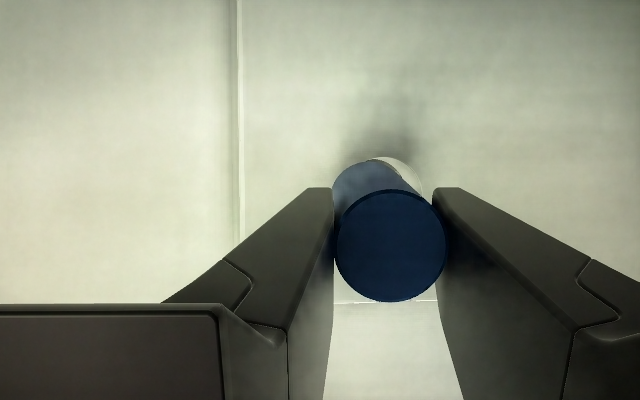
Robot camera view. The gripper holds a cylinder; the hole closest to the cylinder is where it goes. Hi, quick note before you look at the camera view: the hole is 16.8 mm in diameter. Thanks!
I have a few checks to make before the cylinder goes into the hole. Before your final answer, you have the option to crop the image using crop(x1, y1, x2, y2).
crop(230, 50, 520, 340)
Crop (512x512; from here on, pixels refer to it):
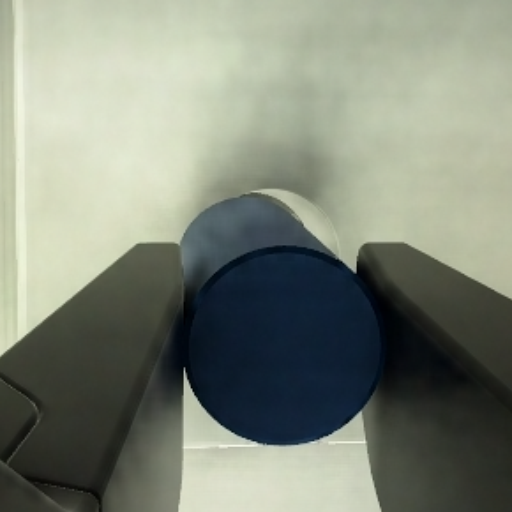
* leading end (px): (244, 264)
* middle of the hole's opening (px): (271, 257)
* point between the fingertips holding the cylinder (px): (253, 299)
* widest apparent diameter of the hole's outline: 138 px
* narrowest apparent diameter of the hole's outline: 132 px
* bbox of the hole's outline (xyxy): [205, 188, 337, 326]
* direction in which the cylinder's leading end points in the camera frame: [0.00, -0.13, 0.99]
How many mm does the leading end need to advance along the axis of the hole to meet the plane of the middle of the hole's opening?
Can't tell exactly when looking along the axis: roughly 0 to 11 mm. A side view would settle it.
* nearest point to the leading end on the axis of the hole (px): (282, 258)
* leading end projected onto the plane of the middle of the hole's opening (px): (234, 263)
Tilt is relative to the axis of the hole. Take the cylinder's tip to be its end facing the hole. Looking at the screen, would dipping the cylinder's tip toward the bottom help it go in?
Yes
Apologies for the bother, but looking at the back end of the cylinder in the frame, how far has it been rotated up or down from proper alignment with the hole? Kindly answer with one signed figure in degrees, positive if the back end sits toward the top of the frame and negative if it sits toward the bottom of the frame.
-6°
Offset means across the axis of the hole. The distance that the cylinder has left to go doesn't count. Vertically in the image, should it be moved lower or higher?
Higher
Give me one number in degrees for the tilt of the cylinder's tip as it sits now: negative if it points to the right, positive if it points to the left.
-7°
